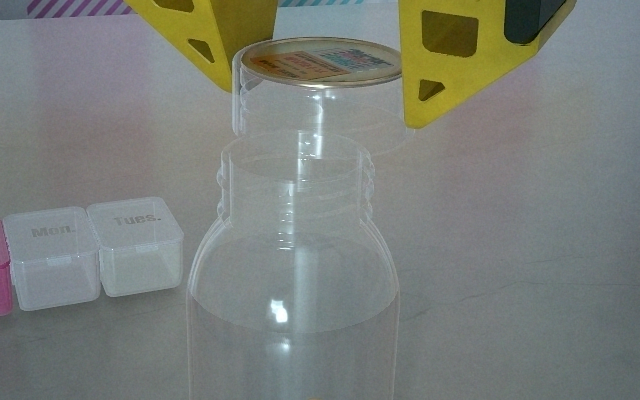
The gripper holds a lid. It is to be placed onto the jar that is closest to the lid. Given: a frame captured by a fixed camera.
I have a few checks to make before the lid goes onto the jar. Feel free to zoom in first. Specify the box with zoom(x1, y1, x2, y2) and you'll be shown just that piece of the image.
zoom(130, 0, 500, 370)
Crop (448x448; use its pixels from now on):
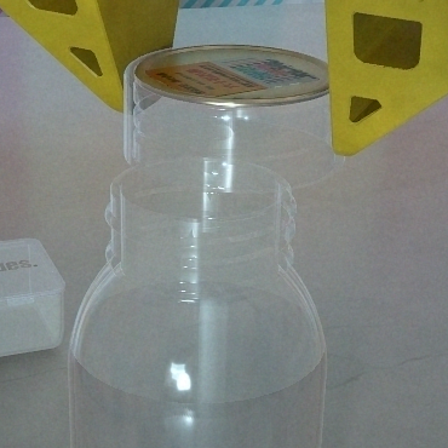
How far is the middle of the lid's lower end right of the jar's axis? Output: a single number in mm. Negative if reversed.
+5.8
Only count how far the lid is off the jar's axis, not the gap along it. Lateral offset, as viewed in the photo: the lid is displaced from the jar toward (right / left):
Right
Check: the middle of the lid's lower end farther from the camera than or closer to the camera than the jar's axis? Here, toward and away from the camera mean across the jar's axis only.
Closer
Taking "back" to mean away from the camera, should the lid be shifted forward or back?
back
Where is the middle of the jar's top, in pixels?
(201, 186)
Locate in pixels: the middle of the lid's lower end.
(234, 153)
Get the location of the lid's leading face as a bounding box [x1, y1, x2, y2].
[124, 119, 344, 194]
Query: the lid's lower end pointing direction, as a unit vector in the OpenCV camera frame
[-0.03, 0.91, 0.41]
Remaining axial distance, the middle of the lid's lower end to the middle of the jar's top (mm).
8.4 mm
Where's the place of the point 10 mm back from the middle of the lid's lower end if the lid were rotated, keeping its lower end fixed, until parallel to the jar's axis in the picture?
(236, 98)
